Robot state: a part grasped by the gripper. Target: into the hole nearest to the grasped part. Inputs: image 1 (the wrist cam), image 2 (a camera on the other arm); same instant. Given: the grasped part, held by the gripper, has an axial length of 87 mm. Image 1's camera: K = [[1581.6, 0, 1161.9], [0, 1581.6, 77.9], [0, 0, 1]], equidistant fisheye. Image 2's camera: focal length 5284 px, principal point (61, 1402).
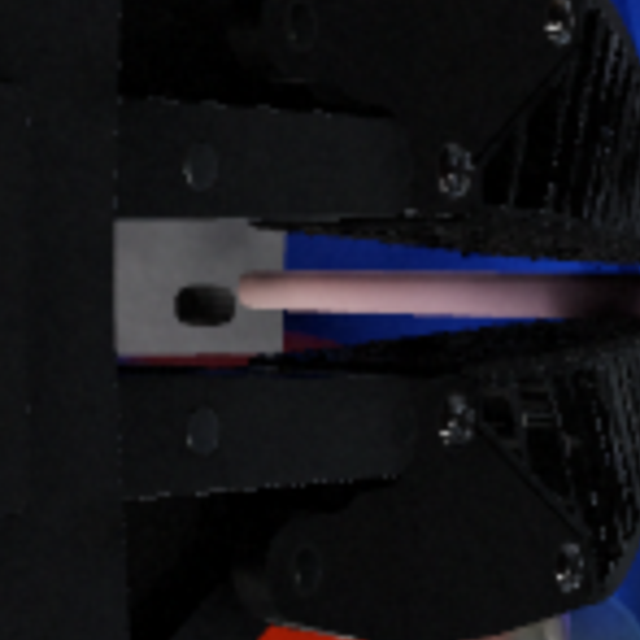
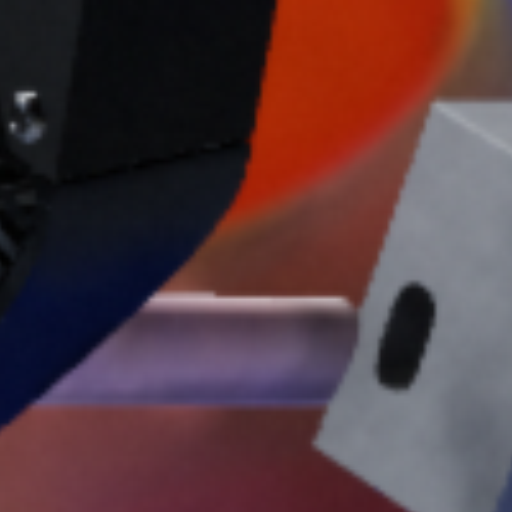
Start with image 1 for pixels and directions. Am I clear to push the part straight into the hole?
Not yet. Swing the part's back end 3 degrees farther from the camera, pivoting on its leading end. Shift the part 3 mm down in the image. Then push it straight in.
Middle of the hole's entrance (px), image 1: (205, 305)
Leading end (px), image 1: (261, 289)
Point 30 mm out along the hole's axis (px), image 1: (328, 316)
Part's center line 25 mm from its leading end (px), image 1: (364, 291)
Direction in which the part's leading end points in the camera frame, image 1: [-0.94, 0.07, 0.34]
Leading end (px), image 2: (339, 352)
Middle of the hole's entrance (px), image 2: (405, 338)
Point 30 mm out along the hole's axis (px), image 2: (225, 346)
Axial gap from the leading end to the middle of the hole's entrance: 15 mm
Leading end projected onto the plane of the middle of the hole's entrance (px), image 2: (426, 348)
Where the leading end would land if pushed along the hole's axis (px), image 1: (204, 284)
